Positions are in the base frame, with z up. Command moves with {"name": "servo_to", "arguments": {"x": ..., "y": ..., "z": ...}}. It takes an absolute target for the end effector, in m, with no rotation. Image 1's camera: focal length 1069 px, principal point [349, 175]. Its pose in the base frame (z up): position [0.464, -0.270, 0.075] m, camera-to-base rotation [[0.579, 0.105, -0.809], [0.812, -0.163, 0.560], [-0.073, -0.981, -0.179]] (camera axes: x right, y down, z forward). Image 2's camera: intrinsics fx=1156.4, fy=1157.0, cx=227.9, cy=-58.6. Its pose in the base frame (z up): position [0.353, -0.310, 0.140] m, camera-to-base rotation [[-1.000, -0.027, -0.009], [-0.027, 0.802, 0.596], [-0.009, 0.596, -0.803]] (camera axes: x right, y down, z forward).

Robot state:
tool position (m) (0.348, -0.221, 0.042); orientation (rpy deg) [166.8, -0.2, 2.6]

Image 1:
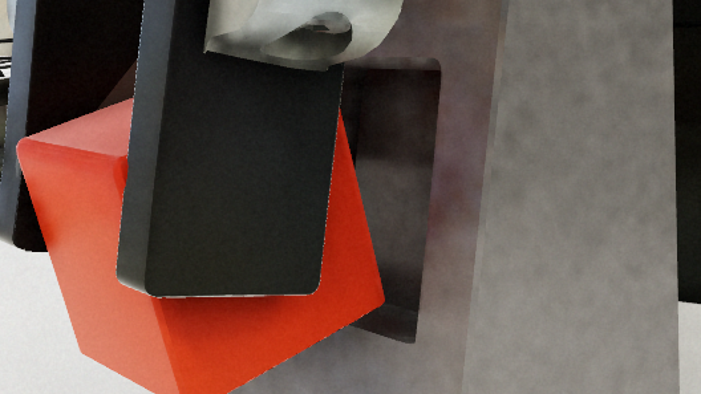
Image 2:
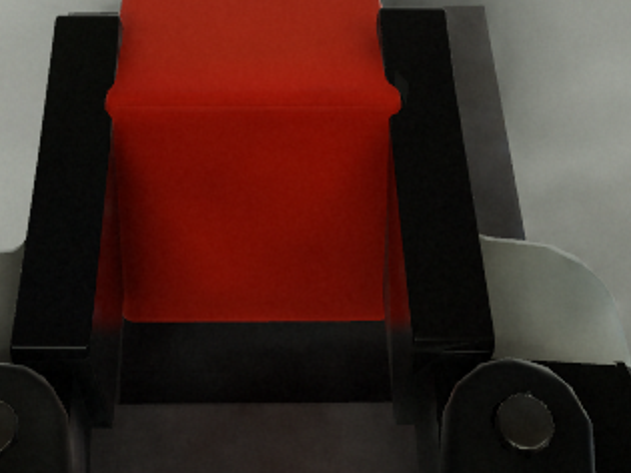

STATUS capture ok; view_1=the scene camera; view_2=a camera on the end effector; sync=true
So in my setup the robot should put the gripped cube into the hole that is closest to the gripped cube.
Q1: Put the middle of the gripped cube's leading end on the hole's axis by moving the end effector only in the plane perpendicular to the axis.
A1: {"name": "servo_to", "arguments": {"x": 0.348, "y": -0.221, "z": 0.041}}
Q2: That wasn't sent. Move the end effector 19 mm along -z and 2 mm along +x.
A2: {"name": "servo_to", "arguments": {"x": 0.350, "y": -0.221, "z": 0.023}}
